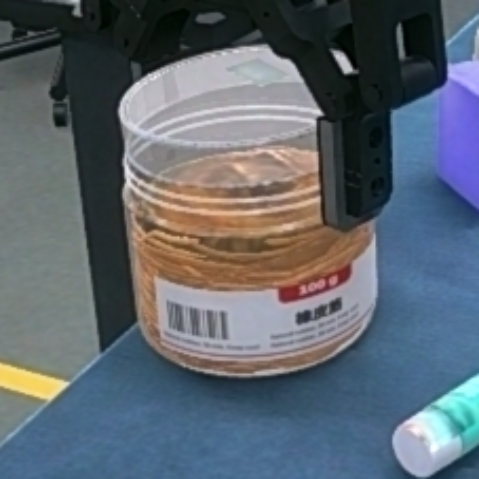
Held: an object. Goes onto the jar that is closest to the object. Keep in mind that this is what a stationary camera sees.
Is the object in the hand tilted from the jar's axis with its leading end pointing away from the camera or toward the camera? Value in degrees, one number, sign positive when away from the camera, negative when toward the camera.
+2
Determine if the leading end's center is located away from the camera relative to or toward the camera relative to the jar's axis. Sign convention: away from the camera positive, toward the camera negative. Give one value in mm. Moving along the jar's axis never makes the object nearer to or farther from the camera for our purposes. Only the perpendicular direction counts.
+2.5
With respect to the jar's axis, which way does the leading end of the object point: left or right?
right
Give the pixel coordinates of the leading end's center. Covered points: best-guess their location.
(252, 130)
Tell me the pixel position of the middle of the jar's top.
(246, 147)
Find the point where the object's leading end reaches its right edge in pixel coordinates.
(378, 115)
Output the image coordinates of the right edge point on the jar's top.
(369, 139)
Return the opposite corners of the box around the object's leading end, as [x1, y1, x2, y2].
[125, 81, 379, 189]
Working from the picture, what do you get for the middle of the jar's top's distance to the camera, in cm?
39.4 cm
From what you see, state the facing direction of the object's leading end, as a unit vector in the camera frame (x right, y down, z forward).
[0.09, 0.90, 0.42]
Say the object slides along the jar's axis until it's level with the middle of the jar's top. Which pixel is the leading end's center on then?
(253, 144)
